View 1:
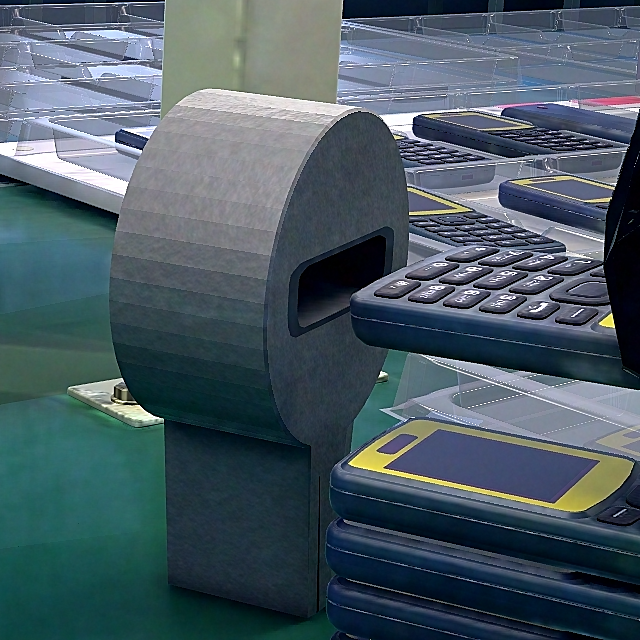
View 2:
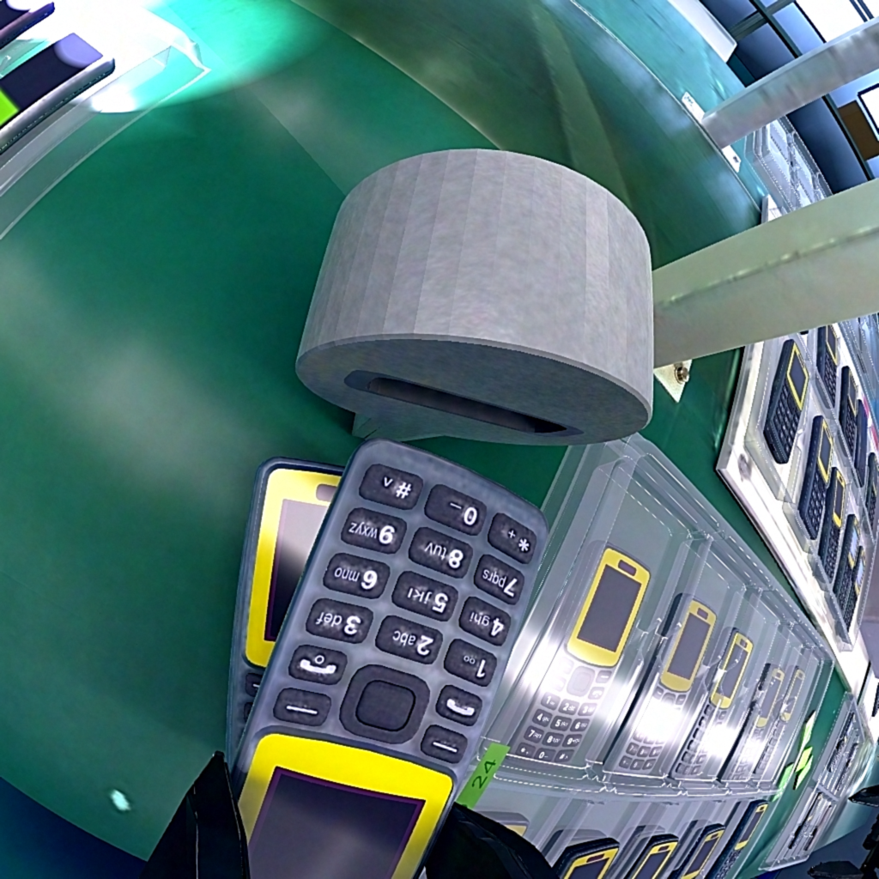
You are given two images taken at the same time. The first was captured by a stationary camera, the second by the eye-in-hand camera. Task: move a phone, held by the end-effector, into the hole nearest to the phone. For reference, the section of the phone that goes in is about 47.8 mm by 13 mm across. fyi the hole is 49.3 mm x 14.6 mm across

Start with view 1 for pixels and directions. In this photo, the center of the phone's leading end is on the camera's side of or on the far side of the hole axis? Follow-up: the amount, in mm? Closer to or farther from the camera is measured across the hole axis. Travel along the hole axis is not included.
0 mm

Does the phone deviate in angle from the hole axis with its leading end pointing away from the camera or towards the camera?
Away

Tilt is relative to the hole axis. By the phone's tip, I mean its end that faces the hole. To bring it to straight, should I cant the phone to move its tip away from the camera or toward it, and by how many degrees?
Tip toward the camera, 15°

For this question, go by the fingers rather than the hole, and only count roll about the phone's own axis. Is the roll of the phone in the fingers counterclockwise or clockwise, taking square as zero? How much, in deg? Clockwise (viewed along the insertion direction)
Counterclockwise, 9°

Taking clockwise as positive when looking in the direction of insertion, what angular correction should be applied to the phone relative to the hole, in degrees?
7°

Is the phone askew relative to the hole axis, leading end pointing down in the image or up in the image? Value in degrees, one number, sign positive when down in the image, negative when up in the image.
1
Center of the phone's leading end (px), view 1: (399, 289)
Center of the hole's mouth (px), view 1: (343, 279)
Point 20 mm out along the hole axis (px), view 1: (421, 292)
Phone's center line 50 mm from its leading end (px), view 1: (582, 315)
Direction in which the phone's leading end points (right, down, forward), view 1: [-0.77, -0.12, 0.63]
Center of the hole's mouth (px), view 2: (471, 409)
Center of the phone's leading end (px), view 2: (462, 470)
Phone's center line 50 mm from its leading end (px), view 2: (384, 684)
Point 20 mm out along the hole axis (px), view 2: (458, 495)
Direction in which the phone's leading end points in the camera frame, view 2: [0.33, -0.88, 0.34]
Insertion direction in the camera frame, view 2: [0.15, -0.97, 0.17]
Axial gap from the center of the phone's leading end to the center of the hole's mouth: 14 mm
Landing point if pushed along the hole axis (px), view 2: (470, 408)
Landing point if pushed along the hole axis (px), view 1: (343, 279)

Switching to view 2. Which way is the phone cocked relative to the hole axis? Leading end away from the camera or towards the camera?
Away

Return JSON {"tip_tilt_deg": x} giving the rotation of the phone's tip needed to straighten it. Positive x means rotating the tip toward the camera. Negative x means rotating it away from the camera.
{"tip_tilt_deg": 11}
